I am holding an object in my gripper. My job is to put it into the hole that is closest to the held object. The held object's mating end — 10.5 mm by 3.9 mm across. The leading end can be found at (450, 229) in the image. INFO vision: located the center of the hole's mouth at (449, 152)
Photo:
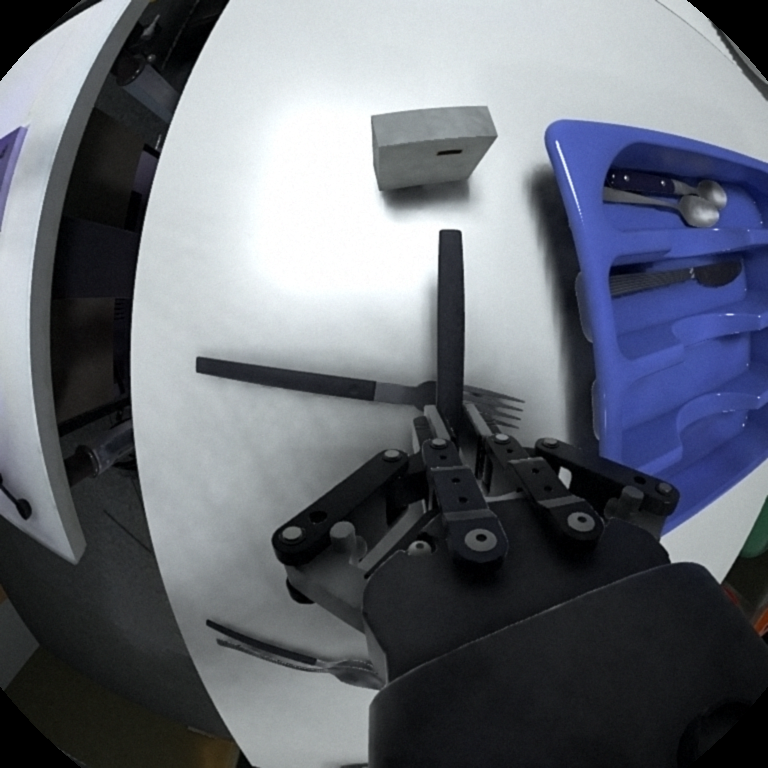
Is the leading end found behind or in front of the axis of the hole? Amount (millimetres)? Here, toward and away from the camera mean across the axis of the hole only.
in front, 8.1 mm

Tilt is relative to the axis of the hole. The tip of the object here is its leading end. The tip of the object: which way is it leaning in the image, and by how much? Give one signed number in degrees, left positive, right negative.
-11.5°

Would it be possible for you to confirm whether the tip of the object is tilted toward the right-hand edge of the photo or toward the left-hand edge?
It is tilted toward the right-hand edge.

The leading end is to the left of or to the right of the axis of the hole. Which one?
left

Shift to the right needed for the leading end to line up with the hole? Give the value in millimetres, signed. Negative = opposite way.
8.4

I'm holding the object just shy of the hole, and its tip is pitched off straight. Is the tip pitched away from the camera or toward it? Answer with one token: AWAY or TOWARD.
TOWARD

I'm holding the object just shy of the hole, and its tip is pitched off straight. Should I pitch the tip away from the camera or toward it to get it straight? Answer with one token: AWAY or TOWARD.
AWAY

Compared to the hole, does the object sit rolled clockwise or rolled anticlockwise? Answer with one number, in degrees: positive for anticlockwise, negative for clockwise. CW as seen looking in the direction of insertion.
-0.1
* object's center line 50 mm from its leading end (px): (450, 341)
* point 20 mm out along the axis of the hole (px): (460, 189)
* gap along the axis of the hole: 39.3 mm
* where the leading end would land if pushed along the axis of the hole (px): (429, 149)
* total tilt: 13.5°
